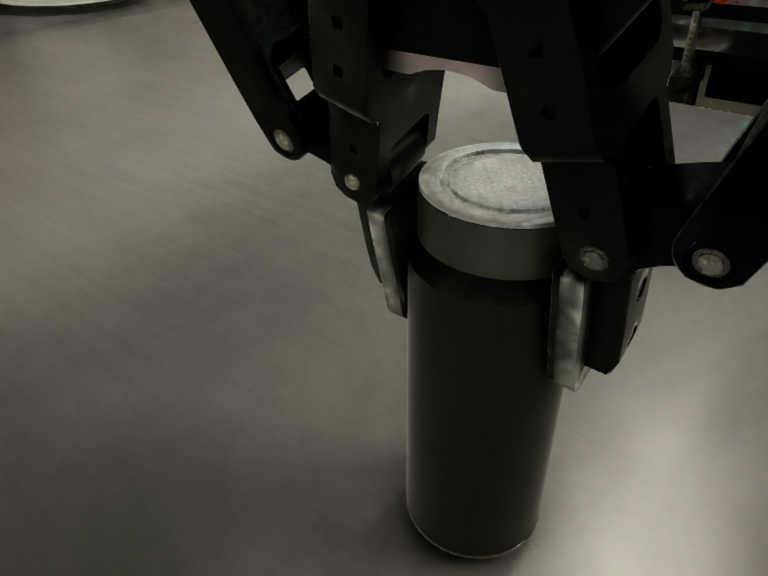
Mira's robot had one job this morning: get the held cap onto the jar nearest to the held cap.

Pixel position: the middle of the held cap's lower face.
(506, 230)

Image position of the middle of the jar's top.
(496, 253)

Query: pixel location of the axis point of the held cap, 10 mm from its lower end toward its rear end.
(510, 190)

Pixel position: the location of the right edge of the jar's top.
(588, 261)

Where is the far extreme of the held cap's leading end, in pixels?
(510, 190)

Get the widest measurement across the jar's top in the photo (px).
180

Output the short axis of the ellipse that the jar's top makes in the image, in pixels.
93

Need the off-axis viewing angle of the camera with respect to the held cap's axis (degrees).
60

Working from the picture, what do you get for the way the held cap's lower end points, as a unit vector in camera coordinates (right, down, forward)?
[0.02, 0.82, 0.57]

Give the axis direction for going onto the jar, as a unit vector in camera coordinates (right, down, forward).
[0.02, 0.82, 0.57]

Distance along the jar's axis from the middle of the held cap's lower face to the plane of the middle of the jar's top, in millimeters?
4.5 mm

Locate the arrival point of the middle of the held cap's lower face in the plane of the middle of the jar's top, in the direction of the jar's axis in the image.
(504, 247)

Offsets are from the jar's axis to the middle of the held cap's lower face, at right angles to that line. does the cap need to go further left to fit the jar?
yes

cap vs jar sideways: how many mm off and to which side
1.8 mm, right

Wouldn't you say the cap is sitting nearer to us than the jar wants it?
No
